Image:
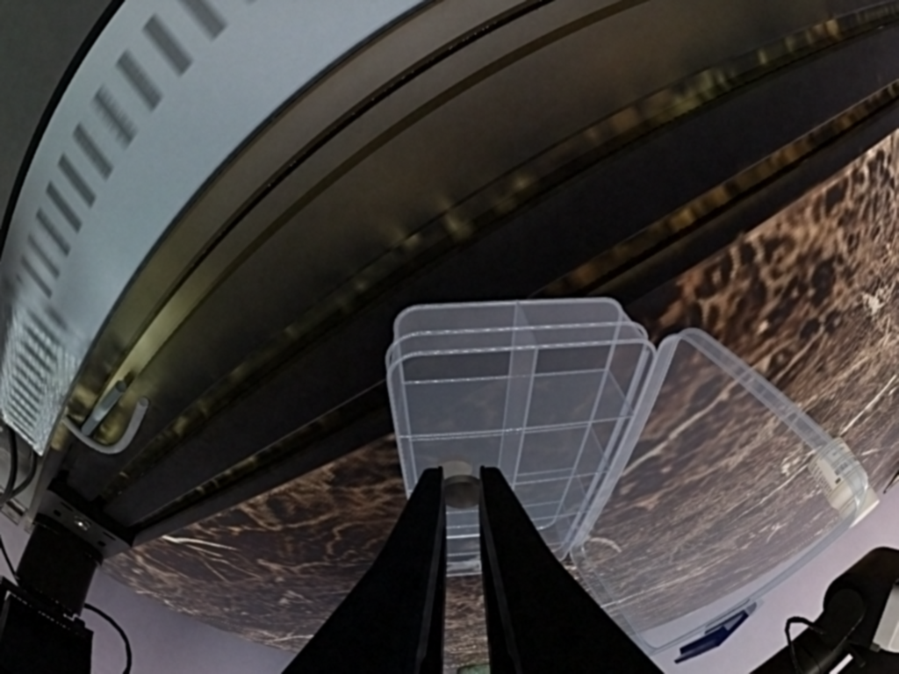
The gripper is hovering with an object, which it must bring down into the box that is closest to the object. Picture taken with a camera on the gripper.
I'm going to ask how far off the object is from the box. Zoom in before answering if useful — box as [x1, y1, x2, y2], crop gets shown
[310, 360, 560, 610]
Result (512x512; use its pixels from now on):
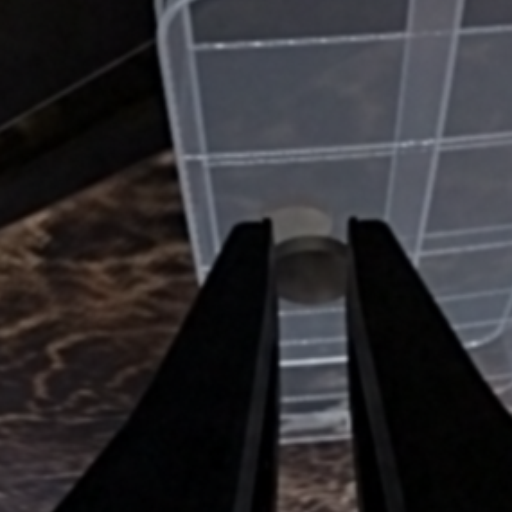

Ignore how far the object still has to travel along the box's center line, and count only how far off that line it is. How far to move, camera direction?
4 mm toward the camera.

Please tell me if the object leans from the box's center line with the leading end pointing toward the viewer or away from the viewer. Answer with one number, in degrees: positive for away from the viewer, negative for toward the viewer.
5

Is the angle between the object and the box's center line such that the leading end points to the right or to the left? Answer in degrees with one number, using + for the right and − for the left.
4

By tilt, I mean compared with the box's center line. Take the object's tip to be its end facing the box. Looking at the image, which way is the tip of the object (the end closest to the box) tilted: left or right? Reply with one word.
right

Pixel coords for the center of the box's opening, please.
(309, 212)

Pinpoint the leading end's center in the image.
(311, 256)

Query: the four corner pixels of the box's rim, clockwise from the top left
(183, 159), (434, 143), (414, 253), (202, 268)

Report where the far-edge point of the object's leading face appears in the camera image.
(313, 282)
